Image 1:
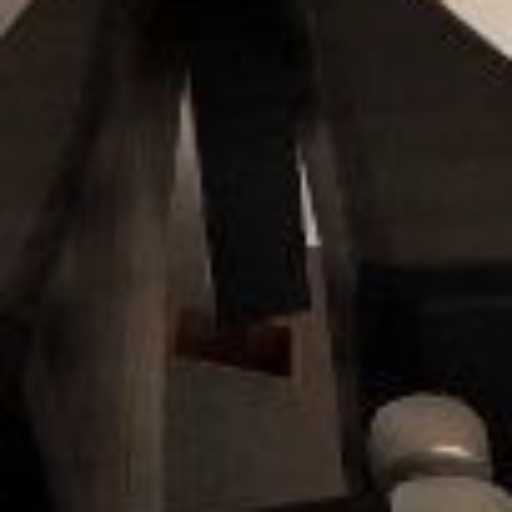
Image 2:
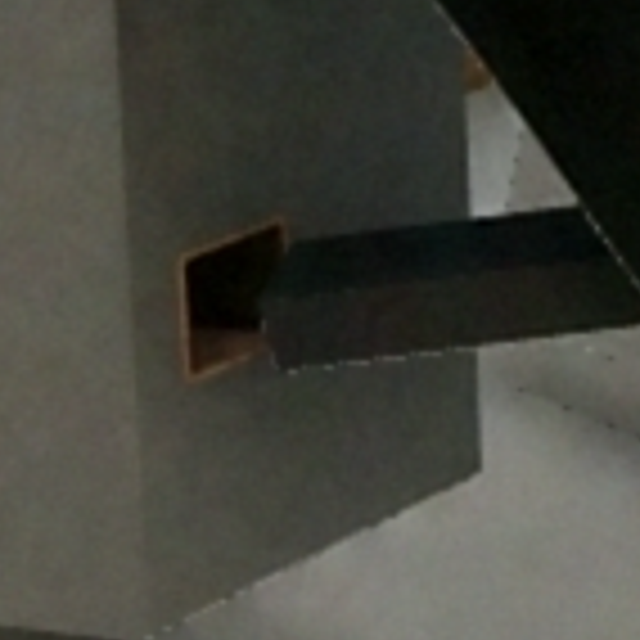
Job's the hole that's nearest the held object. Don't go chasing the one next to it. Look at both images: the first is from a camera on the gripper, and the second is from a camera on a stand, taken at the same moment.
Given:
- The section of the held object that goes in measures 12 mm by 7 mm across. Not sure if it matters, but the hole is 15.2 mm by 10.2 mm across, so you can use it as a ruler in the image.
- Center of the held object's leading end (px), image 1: (259, 301)
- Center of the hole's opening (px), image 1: (233, 340)
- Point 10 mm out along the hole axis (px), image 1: (247, 268)
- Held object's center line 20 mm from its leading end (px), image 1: (245, 163)
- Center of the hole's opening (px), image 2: (236, 298)
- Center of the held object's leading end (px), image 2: (283, 306)
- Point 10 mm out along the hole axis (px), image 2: (335, 308)
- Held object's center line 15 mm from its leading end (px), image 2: (450, 285)
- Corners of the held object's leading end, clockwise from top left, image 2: (291, 239), (312, 311), (275, 374), (254, 301)
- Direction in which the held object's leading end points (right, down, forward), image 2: [-0.98, 0.13, 0.18]
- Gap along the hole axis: 6 mm
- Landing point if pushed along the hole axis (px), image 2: (222, 300)
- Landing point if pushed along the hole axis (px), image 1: (250, 345)
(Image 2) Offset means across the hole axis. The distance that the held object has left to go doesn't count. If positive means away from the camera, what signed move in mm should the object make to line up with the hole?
+2 mm
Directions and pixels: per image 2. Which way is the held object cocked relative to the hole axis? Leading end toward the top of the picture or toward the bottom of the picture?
Down
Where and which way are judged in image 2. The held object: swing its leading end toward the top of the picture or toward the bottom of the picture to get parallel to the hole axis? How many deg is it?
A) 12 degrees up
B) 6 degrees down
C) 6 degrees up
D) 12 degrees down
A
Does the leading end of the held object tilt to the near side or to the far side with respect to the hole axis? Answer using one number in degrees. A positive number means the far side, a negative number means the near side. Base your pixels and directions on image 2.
-12
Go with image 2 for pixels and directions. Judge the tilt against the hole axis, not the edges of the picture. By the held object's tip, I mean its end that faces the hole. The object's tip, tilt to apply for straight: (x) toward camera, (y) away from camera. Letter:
y
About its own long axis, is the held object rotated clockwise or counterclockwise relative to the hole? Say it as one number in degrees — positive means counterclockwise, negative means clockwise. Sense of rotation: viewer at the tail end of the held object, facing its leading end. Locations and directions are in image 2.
13
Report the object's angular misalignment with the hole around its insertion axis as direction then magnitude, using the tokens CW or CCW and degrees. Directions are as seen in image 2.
CCW 13
